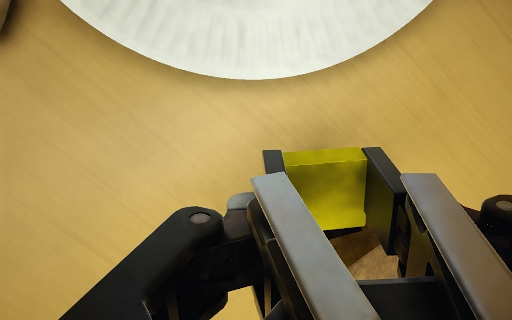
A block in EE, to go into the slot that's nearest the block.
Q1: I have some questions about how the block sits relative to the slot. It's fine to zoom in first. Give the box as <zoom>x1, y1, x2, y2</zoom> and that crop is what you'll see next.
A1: <zoom>250, 120, 450, 320</zoom>
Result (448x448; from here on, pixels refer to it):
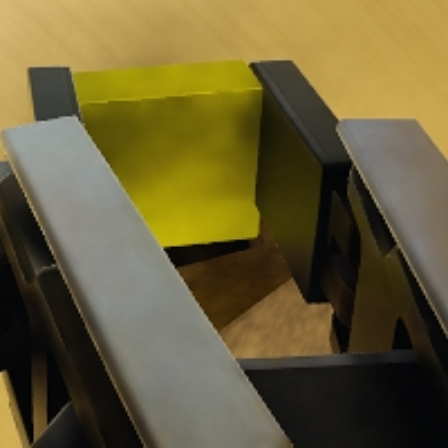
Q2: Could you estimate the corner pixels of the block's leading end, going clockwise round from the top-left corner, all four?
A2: (52, 219), (234, 201), (260, 239), (67, 259)
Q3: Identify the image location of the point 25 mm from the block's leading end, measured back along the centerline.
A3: (159, 91)
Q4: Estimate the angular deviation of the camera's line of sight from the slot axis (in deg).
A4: 58 deg
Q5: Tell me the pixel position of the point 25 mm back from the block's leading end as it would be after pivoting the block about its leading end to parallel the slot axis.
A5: (125, 94)
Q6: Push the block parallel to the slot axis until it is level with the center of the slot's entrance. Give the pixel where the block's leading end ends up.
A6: (164, 274)
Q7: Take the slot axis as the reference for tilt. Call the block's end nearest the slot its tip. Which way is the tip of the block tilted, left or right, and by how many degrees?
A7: Left, 12 degrees
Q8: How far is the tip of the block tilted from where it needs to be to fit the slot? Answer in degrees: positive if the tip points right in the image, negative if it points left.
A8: -12°
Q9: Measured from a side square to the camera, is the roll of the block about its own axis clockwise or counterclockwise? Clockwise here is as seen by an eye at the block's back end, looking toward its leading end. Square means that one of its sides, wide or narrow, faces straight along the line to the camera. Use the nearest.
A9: counterclockwise
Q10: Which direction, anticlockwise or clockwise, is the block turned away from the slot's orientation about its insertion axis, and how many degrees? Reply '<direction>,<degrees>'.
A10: anticlockwise,3
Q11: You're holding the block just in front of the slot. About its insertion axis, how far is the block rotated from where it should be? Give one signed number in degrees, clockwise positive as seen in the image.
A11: -3°
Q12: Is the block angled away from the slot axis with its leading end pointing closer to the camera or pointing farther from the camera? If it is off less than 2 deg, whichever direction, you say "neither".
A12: neither
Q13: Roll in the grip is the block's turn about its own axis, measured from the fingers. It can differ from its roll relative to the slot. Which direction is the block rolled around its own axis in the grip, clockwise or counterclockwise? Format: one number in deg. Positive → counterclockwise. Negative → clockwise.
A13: 6
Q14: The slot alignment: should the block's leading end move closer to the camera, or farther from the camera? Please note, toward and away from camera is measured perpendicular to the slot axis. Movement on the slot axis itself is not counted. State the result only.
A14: farther
